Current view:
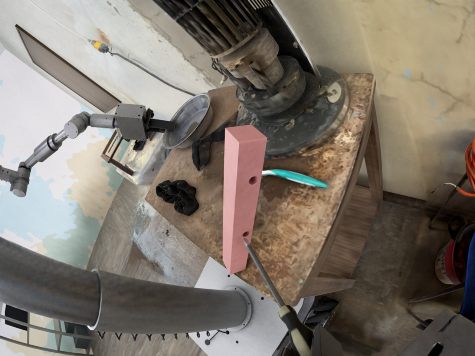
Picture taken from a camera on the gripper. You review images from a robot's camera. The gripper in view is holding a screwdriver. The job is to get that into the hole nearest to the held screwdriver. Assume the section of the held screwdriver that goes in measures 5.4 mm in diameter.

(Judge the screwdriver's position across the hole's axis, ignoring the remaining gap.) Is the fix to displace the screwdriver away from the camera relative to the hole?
Yes
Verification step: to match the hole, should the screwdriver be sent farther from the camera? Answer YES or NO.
YES
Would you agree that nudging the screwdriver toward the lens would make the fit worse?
Yes
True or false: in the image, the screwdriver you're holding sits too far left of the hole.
True
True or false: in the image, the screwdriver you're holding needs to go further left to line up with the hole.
False
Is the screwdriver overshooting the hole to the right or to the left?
left
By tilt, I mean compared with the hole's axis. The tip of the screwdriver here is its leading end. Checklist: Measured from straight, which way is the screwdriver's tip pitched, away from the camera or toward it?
The tip is pitched 13° away from the camera.
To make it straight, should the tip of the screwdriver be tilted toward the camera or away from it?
The tip should be tilted 13° toward the camera.
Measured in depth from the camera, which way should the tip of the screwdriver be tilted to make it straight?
Toward the camera
